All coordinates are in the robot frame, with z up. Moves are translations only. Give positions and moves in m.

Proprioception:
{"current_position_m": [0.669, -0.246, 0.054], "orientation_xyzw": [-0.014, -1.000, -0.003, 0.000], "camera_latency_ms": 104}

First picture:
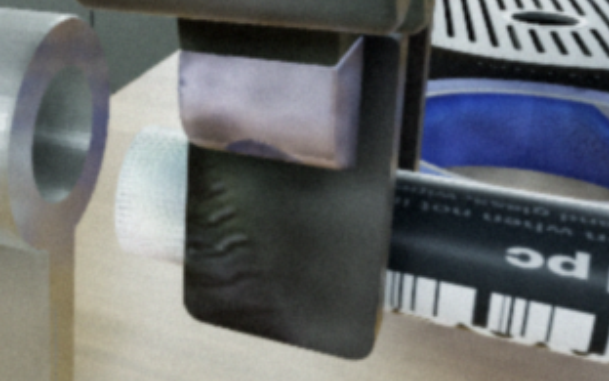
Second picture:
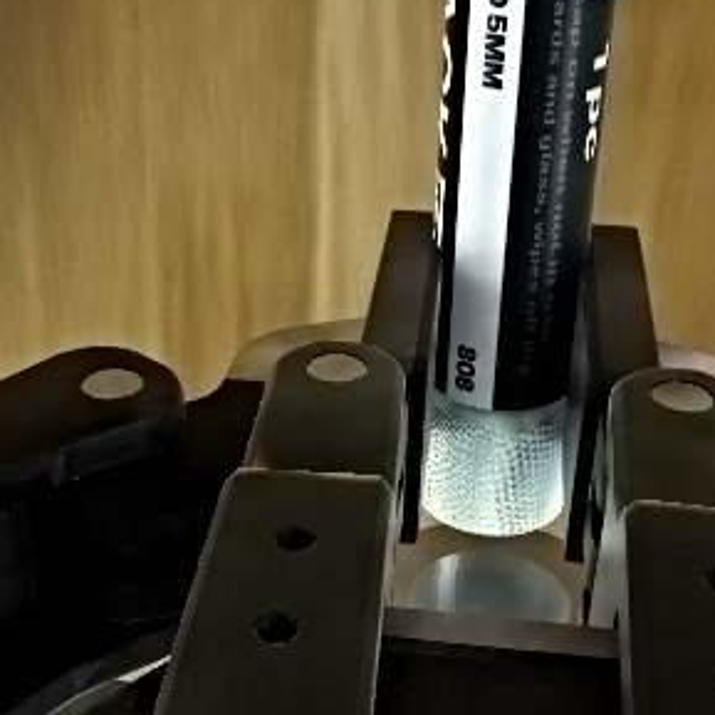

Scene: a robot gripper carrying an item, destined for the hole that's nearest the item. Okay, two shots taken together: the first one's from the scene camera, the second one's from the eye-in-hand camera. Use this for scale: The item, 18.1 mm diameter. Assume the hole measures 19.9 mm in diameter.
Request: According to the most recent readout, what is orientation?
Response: [-0.014, -1.000, -0.003, 0.000]
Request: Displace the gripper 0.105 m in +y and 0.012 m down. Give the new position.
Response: [0.669, -0.141, 0.042]
